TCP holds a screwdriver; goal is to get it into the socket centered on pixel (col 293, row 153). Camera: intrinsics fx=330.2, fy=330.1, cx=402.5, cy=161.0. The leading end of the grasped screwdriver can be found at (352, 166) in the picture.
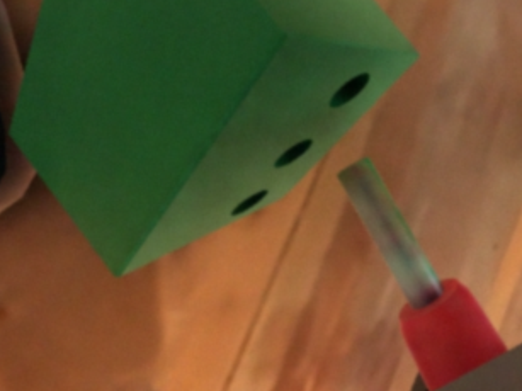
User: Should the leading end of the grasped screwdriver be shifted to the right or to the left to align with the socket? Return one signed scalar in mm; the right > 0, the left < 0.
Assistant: -7.7

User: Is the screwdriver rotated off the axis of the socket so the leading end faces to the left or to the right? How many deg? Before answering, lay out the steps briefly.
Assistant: Leading end at (352, 166)
30 mm back along its center line: (425, 293)
If it were straight, that would be at (444, 279)
The difference has a component of 23.6 px to the left
At about 4.99 px/mm, that's 23.6 / 4.99 = 4.7 mm
Its tail end leans asin(4.7 / 30) = 9° that way, so its leading end points to the right
=> Right, 9 degrees

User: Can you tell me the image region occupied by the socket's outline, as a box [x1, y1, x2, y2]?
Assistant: [274, 139, 312, 167]

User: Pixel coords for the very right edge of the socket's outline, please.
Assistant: (312, 139)

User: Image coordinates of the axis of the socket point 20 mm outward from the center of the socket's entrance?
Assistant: (354, 229)

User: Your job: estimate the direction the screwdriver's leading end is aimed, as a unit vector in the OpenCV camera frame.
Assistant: [-0.50, -0.86, 0.06]

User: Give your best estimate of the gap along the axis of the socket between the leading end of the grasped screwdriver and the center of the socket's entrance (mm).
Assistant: 9.7 mm

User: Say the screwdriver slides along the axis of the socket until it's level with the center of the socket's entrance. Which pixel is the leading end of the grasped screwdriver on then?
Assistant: (323, 130)
